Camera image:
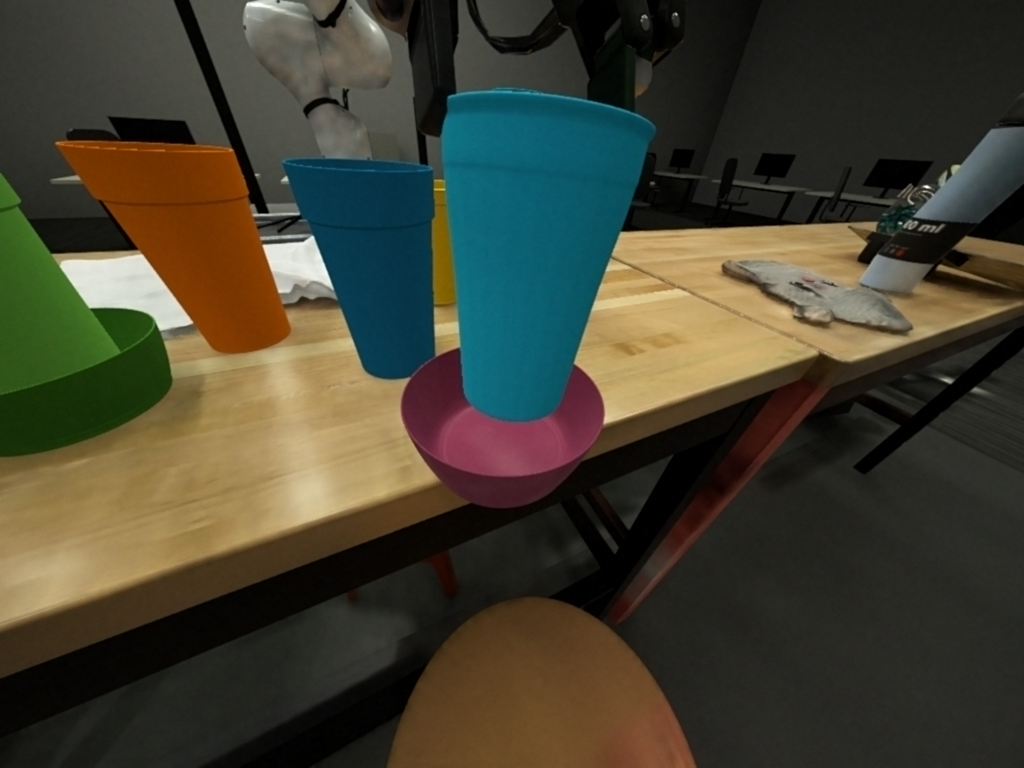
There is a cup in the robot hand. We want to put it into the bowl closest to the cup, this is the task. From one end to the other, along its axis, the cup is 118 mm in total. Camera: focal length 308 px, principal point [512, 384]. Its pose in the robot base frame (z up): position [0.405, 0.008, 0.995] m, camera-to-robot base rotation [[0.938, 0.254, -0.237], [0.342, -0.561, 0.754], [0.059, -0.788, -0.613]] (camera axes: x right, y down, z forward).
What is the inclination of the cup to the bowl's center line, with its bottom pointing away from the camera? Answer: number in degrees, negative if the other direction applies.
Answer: -6
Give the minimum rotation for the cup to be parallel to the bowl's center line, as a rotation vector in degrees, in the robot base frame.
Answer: [6, 0, 0]
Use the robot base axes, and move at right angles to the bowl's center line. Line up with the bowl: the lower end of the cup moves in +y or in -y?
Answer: +y
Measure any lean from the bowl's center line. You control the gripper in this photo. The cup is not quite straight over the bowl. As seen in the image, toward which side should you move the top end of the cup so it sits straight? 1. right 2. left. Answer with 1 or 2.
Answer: 2
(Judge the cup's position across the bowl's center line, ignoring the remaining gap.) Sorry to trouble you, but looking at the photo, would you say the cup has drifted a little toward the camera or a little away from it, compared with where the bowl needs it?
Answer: toward
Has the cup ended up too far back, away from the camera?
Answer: No
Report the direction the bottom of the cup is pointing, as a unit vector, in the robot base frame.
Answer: [0.00, -0.10, -0.99]
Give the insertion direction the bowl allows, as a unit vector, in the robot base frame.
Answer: [0.00, 0.00, -1.00]
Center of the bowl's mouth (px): [504, 392]
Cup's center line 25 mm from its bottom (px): [517, 354]
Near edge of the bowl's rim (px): [497, 475]
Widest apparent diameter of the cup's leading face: 94 px
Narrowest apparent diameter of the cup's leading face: 53 px
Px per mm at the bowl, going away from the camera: 1.1
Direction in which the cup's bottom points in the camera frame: [-0.10, 0.84, 0.53]
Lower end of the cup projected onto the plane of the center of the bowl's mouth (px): [511, 404]
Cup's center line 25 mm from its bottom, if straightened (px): [515, 356]
